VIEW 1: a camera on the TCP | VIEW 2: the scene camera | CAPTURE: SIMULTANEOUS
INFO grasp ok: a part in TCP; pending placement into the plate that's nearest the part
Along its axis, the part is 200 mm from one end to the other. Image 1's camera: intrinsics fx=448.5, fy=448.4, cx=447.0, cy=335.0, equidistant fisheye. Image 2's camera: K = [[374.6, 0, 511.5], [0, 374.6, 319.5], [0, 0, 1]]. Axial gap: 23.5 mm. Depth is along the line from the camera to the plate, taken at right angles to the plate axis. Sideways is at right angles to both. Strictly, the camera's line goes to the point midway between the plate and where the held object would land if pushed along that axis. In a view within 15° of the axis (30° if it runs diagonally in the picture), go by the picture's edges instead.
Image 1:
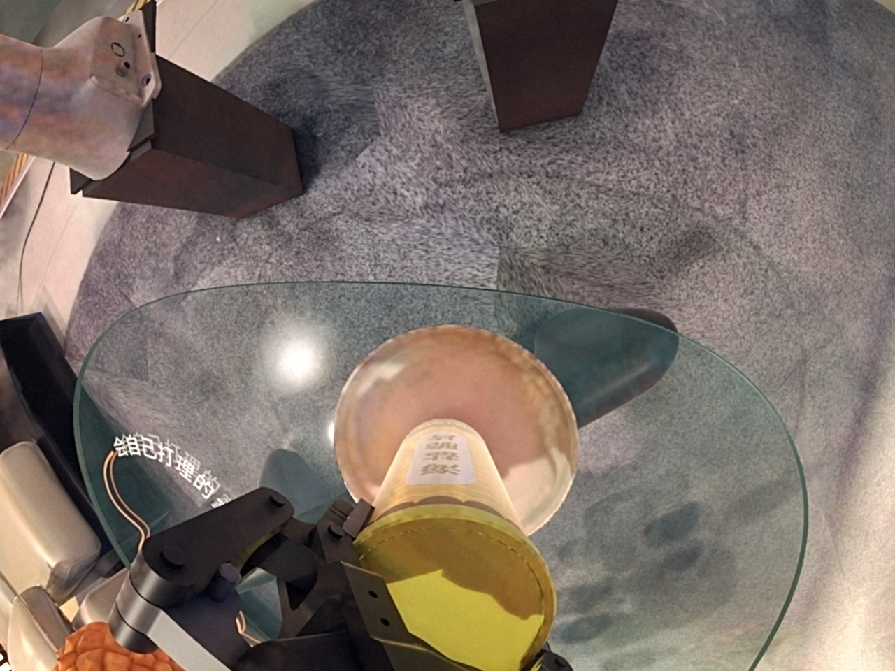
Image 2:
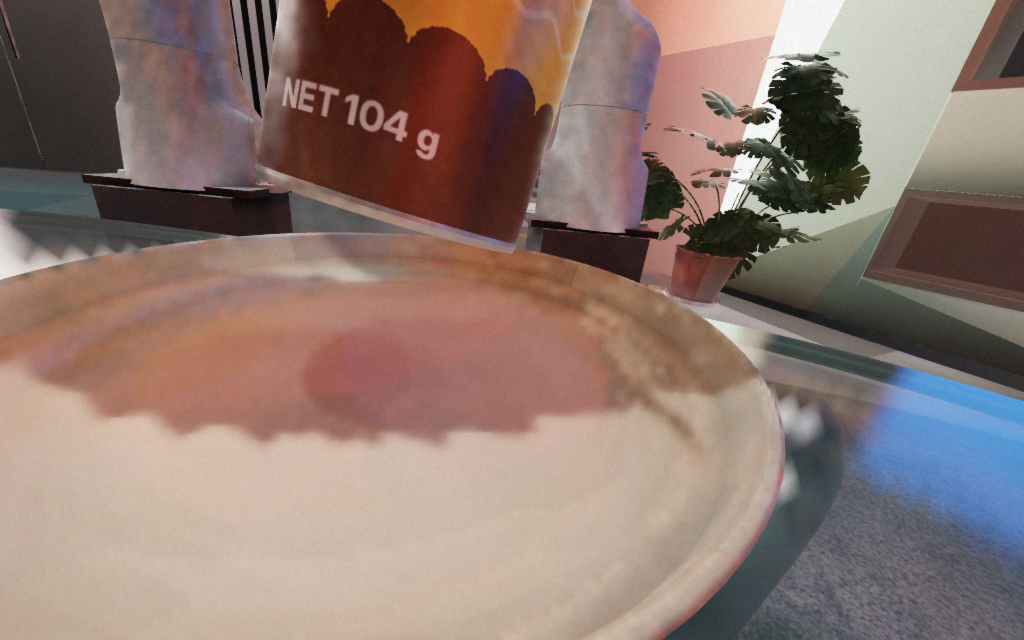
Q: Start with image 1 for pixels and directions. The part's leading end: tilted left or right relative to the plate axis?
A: Left

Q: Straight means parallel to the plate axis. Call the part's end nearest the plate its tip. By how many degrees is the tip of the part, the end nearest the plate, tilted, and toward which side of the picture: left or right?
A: 5° to the left

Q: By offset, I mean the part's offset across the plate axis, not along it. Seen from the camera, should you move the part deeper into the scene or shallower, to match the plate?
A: Shallower

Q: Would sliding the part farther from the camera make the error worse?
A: Yes

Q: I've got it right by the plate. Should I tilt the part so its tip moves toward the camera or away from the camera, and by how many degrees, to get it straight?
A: Tip toward the camera, 13°

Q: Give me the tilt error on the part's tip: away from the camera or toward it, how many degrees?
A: Away from the camera, 13°
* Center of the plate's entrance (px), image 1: [450, 452]
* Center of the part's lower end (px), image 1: [443, 464]
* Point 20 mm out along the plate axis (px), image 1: [446, 462]
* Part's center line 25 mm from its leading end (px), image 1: [443, 473]
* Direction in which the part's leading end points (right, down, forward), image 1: [-0.01, 0.04, 1.00]
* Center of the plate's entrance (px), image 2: [405, 296]
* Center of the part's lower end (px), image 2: [399, 216]
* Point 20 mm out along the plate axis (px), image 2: [405, 230]
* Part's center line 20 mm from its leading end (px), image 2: [416, 143]
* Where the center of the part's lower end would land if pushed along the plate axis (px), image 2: [399, 295]
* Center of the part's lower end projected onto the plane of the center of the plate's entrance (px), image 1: [448, 452]

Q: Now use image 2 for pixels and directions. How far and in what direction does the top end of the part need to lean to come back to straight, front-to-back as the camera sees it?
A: 5° toward the camera

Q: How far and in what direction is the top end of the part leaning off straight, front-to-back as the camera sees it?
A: 5° away from the camera
